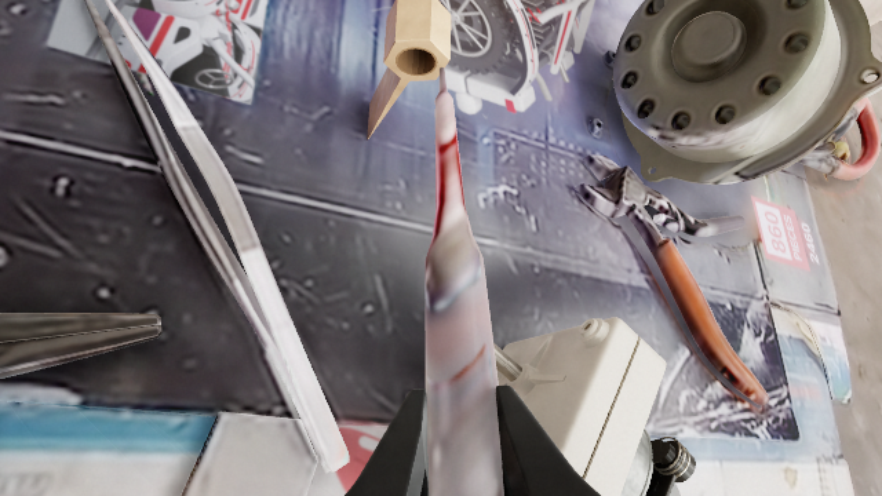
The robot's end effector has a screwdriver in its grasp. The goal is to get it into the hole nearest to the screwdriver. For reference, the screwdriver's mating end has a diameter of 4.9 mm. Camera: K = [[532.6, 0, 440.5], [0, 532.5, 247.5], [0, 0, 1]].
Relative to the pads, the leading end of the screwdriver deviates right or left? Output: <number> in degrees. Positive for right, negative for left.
-1

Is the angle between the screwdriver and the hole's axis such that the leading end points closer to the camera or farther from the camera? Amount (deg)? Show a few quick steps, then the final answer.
Leading end at [441, 68]
50 mm back along its center line: [452, 228]
If it were straight, that would be at [437, 235]
The difference has a component of 6.6 px closer to the camera
At about 1.62 px/mm, that's 6.6 / 1.62 = 4.1 mm
Its back end leans asin(4.1 / 50) = 5° that way, so its leading end points farther from the camera
Answer: 5° farther

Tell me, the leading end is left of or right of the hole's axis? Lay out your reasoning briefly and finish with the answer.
Leading end at [441, 68], hole at [416, 62]
Gap along the axis ≈ 2.2 mm
Pushed straight in, it lands at [442, 62]
Its miss has a component of 25.5 px right
Scale that way ≈ 3.59 px/mm
Offset = 25.5 / 3.59 = 7.1 mm
Answer: right

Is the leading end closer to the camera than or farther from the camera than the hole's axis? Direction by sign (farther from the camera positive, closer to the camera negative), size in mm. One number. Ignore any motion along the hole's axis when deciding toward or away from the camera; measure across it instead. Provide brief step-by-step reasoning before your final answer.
Leading end at [441, 68], hole at [416, 62]
Gap along the axis ≈ 2.2 mm
Pushed straight in, it lands at [442, 62]
Its miss has a component of 1.0 px closer to the camera
Scale that way ≈ 2.45 px/mm
Offset = 1.0 / 2.45 = 0.4 mm
Answer: -0.4

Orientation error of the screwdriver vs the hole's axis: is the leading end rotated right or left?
left

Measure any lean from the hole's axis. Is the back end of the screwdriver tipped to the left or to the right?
right
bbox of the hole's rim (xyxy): [397, 48, 435, 74]
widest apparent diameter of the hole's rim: 38 px
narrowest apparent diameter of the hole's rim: 26 px
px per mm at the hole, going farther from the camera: 2.5
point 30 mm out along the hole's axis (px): [412, 155]
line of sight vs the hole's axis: 50°
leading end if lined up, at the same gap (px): [416, 68]
